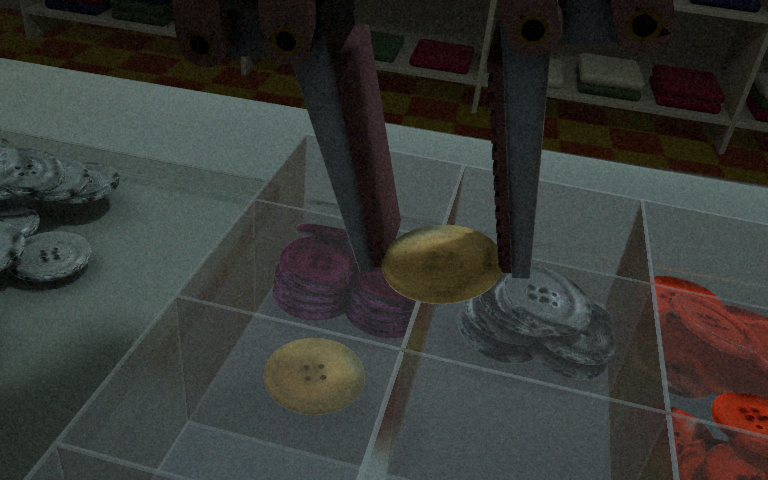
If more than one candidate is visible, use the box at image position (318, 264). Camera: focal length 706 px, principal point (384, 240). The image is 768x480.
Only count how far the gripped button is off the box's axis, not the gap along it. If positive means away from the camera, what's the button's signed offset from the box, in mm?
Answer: -5.7 mm
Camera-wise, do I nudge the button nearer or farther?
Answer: farther
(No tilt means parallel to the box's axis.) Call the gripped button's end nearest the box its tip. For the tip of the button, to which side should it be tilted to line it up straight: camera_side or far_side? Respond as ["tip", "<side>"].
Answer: ["tip", "camera_side"]
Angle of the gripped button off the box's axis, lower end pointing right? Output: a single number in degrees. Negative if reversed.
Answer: 10
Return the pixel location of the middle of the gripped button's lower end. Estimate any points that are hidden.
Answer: (442, 267)
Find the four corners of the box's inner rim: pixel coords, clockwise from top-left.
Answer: (254, 200), (437, 239), (401, 347), (178, 294)
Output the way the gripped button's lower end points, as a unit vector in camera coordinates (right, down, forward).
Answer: [0.08, 0.81, 0.58]
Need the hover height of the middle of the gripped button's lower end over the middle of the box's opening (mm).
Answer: 7.6 mm
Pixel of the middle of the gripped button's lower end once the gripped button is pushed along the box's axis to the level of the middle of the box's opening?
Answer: (437, 291)
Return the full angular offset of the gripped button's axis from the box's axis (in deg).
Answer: 10°
